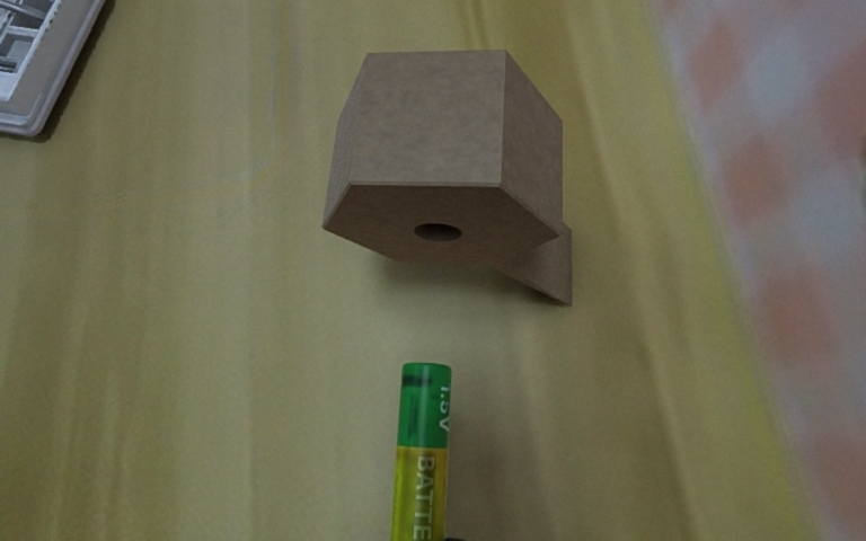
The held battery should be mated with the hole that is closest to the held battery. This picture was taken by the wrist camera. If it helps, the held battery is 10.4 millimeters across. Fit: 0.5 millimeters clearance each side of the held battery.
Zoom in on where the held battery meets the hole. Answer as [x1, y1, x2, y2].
[280, 50, 740, 510]
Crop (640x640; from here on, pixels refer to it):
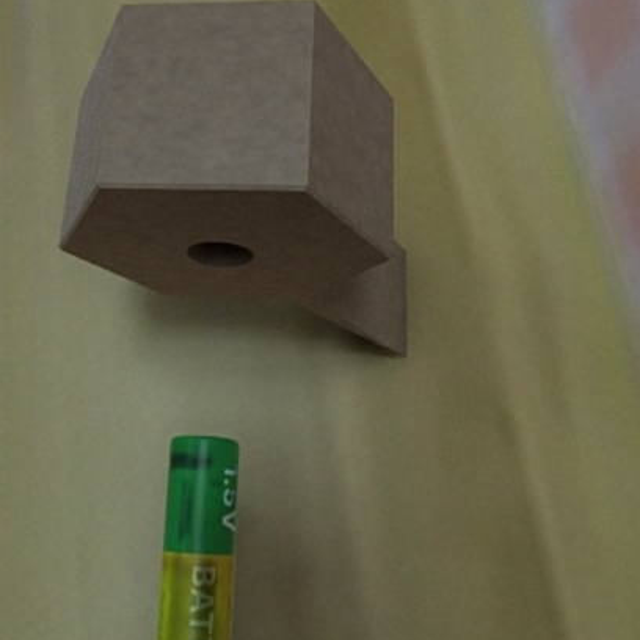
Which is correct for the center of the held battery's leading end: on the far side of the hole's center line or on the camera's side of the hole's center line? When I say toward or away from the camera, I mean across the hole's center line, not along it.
Camera's side
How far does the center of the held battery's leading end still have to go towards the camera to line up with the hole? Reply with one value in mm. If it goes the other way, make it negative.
-2.9
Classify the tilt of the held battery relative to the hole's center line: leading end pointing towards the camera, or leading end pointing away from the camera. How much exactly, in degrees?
Away, 1°
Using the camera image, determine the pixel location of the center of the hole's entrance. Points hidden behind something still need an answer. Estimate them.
(220, 254)
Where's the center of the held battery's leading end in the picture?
(205, 438)
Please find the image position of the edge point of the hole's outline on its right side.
(254, 257)
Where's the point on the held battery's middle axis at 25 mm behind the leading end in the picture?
(194, 620)
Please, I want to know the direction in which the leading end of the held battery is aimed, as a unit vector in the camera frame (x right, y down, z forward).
[0.05, -0.95, 0.30]
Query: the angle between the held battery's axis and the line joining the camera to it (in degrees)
83°
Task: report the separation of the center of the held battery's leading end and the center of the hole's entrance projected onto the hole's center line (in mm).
30.7 mm
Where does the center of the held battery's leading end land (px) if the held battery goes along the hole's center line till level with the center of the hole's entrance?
(220, 248)
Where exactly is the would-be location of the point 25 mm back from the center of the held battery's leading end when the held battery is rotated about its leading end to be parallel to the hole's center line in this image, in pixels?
(191, 619)
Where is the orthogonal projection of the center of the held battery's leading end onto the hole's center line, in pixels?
(205, 440)
